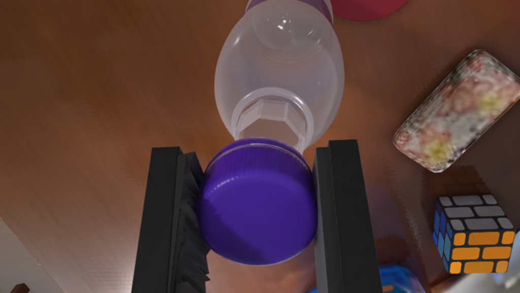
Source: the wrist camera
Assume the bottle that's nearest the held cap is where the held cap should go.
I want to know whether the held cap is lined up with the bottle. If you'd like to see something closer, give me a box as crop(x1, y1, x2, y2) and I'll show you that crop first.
crop(150, 10, 370, 230)
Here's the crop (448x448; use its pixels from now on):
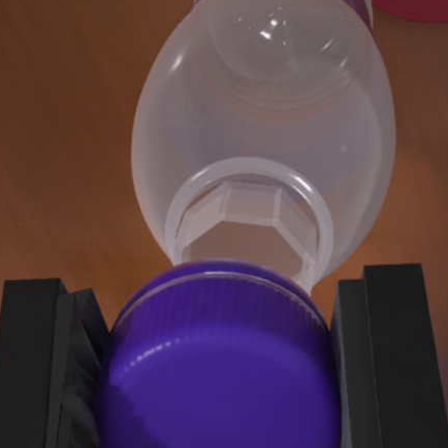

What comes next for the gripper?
Tilt the held cap's rear end 5° to the left, pivoting on its leading end. Shift the held cap 1.4 mm to the right and 3.7 mm further from the camera. Then slide it straight on.

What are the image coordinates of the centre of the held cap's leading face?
(220, 354)

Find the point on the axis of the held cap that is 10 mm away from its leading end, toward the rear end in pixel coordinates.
(219, 401)

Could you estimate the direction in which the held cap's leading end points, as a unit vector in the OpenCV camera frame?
[0.00, -0.50, 0.87]

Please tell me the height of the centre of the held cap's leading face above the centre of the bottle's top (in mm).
27.6

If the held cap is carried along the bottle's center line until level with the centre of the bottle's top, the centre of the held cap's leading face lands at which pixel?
(237, 258)
